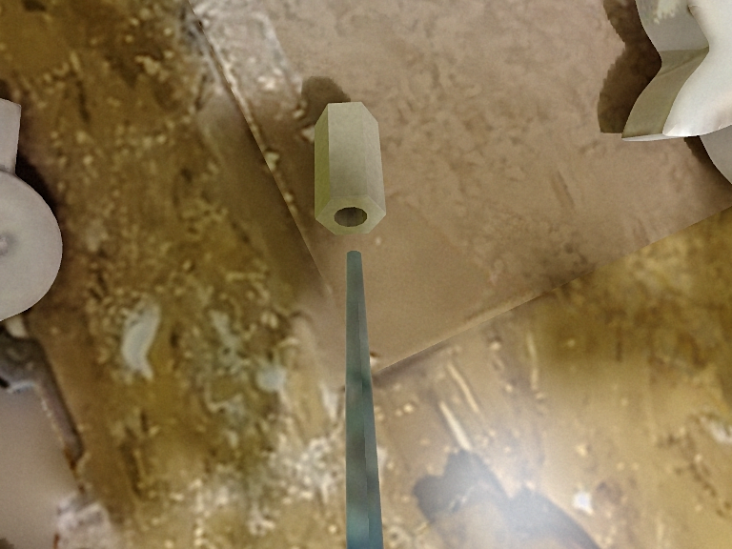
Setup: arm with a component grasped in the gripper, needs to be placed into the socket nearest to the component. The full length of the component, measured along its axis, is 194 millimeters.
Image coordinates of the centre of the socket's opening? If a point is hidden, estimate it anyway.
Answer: (350, 217)

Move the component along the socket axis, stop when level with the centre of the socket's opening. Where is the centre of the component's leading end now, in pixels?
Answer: (351, 212)

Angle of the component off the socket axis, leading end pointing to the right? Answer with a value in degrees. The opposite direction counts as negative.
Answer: 0

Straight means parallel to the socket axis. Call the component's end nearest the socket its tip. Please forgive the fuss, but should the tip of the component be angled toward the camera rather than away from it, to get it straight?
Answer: Yes

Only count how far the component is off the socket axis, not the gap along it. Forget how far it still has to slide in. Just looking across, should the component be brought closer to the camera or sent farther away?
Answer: farther away

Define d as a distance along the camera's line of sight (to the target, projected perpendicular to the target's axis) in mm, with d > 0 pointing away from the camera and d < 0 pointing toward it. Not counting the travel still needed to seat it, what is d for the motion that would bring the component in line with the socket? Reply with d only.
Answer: 2

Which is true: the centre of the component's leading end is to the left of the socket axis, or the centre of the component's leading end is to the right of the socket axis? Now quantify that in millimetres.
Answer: 0 mm
